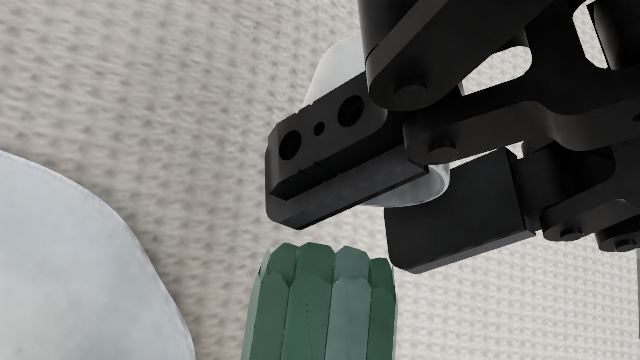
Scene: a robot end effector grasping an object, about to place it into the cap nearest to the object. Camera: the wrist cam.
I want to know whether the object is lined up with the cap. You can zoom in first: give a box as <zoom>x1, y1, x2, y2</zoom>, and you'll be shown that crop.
<zoom>180, 10, 530, 360</zoom>
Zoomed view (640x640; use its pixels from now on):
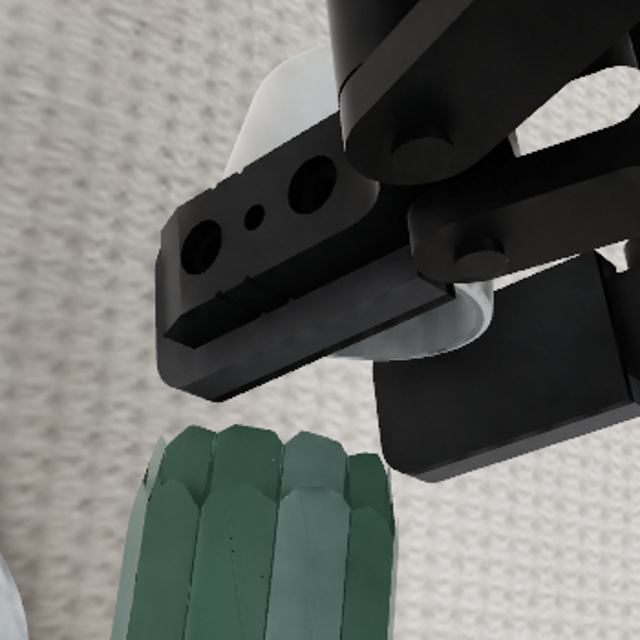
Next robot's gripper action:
Shift the object 7 mm right and 2 mm farther from the camera. Then push it straight in.
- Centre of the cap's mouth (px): (344, 313)
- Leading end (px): (272, 458)
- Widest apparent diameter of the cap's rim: 259 px
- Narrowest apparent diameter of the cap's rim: 93 px
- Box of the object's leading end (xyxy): [153, 421, 391, 490]
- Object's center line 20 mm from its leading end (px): (255, 621)
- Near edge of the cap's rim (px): (352, 261)
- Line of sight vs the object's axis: 75°
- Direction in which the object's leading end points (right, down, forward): [0.11, -0.92, 0.38]
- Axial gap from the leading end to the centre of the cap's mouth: 21 mm
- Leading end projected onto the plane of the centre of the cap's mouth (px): (289, 301)
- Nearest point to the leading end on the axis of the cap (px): (331, 468)
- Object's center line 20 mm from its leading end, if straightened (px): (255, 622)
